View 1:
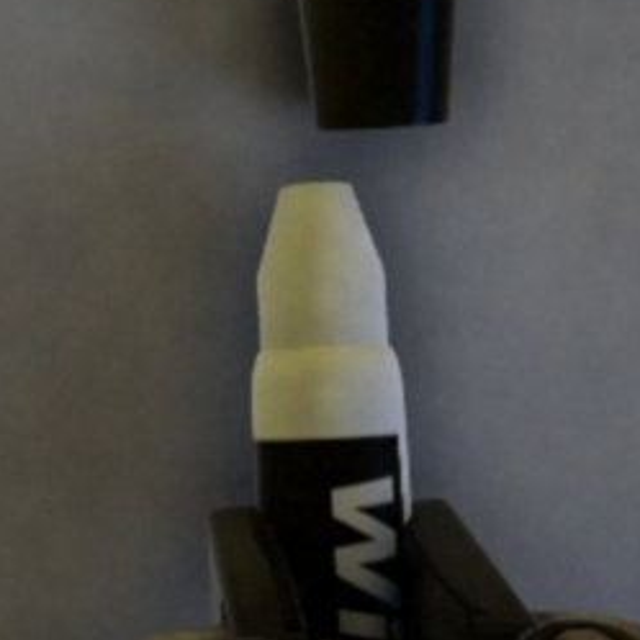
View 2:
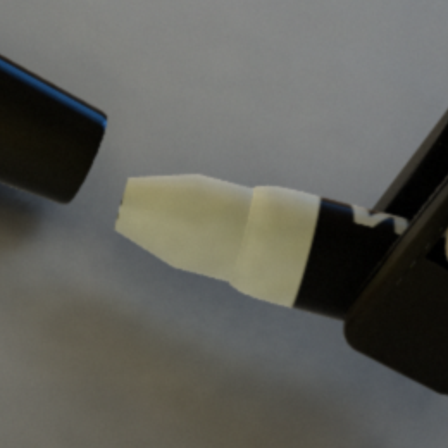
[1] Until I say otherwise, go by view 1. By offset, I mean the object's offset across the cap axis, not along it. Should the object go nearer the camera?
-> No
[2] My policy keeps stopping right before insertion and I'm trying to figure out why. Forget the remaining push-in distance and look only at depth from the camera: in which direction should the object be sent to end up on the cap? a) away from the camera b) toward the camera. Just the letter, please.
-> a
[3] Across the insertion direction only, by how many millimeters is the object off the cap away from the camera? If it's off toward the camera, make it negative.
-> -2.3 mm
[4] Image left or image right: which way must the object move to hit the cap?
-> Image right
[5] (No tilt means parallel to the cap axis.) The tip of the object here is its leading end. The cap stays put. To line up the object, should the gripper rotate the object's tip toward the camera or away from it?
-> Rotate the tip 12° toward the camera.
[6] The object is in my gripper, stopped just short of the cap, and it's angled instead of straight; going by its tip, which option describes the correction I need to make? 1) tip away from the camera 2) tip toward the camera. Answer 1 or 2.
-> 2
